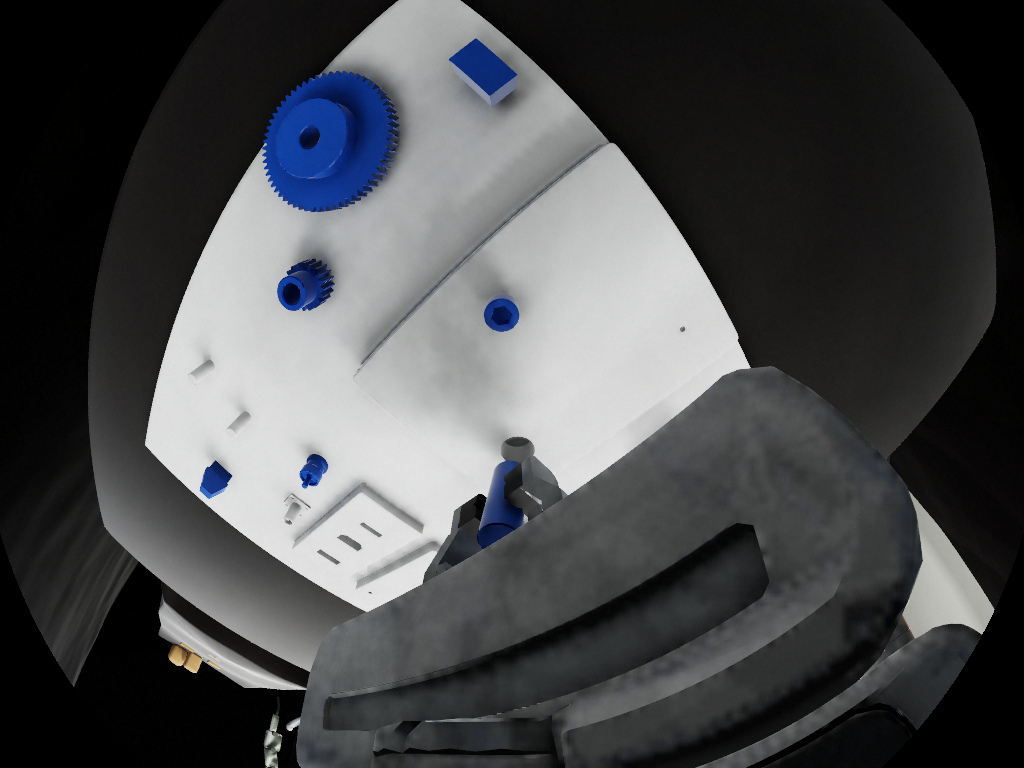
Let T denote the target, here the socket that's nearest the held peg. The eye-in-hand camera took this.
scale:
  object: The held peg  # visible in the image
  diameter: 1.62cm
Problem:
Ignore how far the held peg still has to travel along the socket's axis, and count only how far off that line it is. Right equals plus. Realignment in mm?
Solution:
3.5 mm
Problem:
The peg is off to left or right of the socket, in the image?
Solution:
Left
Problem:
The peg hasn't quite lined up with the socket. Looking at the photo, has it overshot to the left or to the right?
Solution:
It has overshot to the left.
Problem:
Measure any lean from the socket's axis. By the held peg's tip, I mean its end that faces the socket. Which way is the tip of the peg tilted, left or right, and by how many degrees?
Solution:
Right, 4.6 degrees
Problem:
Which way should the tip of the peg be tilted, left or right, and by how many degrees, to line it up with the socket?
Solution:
Left, 4.6 degrees
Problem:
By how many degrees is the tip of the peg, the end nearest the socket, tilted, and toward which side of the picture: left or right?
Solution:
4.6° to the right
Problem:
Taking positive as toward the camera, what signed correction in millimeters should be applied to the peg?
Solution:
+6.4 mm
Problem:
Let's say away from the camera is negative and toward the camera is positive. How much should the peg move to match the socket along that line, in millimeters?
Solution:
+6.4 mm
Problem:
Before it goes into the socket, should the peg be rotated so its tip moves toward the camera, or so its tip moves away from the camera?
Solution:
It should be rotated so its tip moves toward the camera.
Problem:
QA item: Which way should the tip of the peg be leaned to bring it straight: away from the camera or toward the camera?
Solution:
The tip should be leaned 12.6° toward the camera.
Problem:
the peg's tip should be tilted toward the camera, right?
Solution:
yes
